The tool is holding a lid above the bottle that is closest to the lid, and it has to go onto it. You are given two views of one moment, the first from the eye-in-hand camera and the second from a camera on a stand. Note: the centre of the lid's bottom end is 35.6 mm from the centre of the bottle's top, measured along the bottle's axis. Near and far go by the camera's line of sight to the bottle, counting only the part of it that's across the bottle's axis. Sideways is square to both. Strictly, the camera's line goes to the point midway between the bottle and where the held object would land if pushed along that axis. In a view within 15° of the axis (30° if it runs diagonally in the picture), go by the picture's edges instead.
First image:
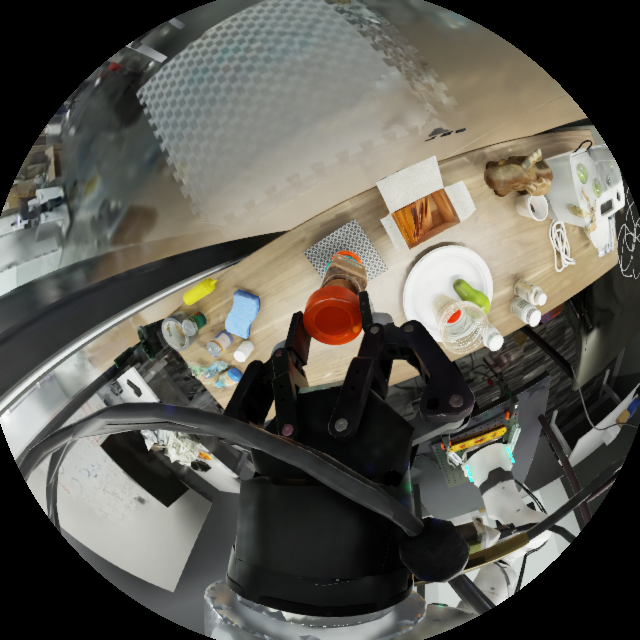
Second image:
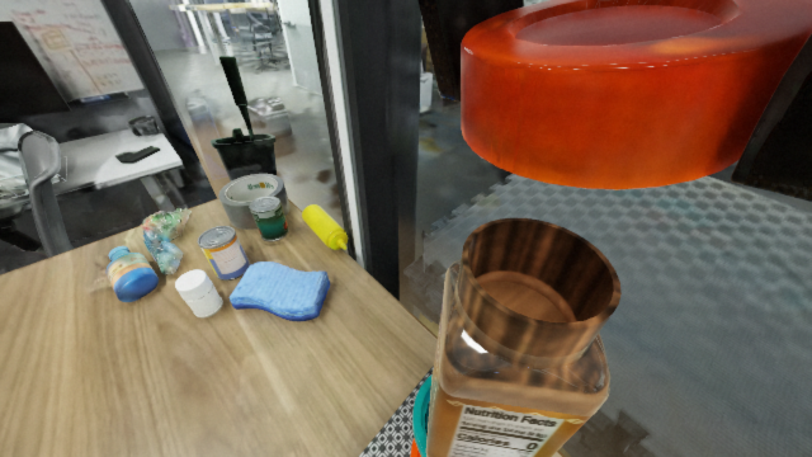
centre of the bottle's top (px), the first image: [340, 297]
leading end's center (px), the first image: [334, 311]
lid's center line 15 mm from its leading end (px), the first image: [333, 322]
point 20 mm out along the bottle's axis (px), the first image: [338, 304]
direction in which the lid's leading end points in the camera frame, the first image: [0.12, -0.56, 0.82]
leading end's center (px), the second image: [584, 116]
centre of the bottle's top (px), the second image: [537, 263]
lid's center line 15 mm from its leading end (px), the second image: [608, 18]
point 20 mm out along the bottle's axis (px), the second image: [563, 195]
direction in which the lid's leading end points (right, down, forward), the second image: [0.17, 0.72, 0.67]
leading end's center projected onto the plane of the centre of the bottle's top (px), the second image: [532, 257]
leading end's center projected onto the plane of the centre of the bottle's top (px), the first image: [337, 296]
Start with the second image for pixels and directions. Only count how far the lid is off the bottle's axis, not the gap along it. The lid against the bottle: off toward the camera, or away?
away
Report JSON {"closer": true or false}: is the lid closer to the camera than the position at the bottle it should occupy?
{"closer": false}
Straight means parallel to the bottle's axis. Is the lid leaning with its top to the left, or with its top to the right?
Top to the left
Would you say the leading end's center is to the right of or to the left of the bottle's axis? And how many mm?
left, 1 mm
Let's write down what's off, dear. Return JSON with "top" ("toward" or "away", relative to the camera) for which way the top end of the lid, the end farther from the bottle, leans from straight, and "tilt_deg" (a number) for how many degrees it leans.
{"top": "toward", "tilt_deg": 8}
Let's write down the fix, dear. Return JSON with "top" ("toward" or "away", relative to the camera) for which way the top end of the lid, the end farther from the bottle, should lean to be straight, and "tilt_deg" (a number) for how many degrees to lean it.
{"top": "away", "tilt_deg": 8}
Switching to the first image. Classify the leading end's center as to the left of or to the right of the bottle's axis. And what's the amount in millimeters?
left, 2 mm
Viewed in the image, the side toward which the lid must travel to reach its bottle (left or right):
Right
